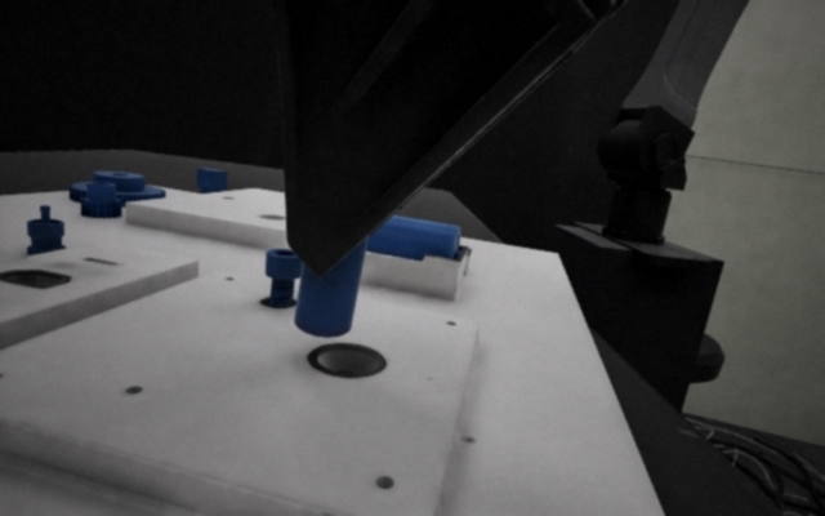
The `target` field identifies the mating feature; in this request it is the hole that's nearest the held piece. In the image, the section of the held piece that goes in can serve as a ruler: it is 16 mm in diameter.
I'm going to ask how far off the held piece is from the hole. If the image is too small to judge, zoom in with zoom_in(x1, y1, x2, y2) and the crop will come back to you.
zoom_in(220, 210, 440, 430)
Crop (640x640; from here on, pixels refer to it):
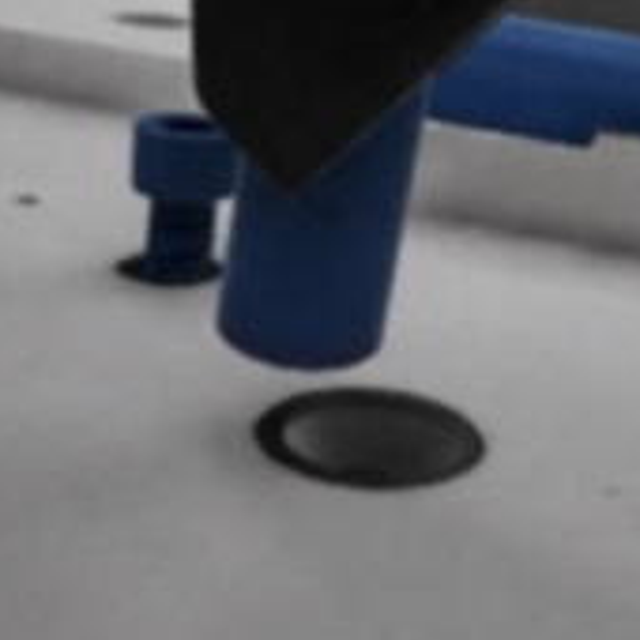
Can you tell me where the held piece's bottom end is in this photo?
[299, 333]
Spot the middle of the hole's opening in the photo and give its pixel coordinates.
[372, 434]
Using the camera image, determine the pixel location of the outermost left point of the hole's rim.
[282, 428]
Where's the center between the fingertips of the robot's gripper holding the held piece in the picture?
[277, 118]
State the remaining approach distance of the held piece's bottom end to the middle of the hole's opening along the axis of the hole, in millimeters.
9.2 mm
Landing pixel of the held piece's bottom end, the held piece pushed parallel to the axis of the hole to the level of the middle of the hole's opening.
[291, 421]
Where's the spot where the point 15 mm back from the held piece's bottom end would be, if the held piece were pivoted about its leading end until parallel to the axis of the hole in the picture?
[313, 183]
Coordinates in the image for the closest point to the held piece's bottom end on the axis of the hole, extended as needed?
[382, 346]
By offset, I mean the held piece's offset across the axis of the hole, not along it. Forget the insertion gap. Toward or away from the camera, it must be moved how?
Toward the camera
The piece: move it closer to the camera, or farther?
Closer
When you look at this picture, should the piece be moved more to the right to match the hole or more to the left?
right
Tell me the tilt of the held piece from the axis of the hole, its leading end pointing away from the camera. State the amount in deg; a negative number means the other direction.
5
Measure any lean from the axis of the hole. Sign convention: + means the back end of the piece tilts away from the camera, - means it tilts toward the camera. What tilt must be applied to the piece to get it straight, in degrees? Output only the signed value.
+5
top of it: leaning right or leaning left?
right
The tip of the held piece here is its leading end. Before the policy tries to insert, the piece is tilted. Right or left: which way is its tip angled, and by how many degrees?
Left, 4 degrees
